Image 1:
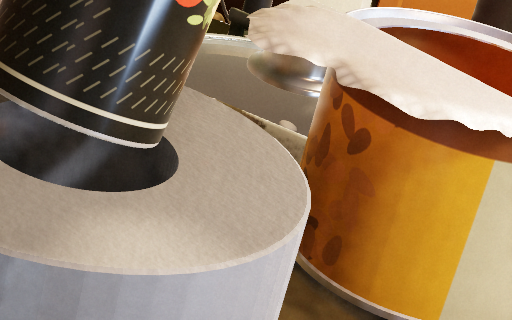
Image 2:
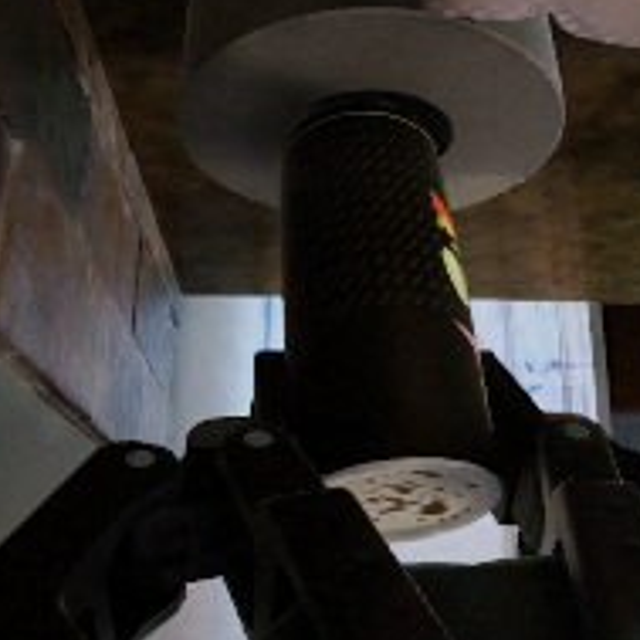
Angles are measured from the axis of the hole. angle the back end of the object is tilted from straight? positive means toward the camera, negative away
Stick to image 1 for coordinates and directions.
-12°

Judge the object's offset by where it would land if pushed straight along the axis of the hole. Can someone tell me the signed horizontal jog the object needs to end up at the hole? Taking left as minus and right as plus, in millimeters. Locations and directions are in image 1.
+3.5 mm

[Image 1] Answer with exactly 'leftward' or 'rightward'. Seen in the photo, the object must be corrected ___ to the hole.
rightward

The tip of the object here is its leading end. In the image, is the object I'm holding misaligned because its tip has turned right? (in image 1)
No

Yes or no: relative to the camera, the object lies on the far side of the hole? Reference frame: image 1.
Yes
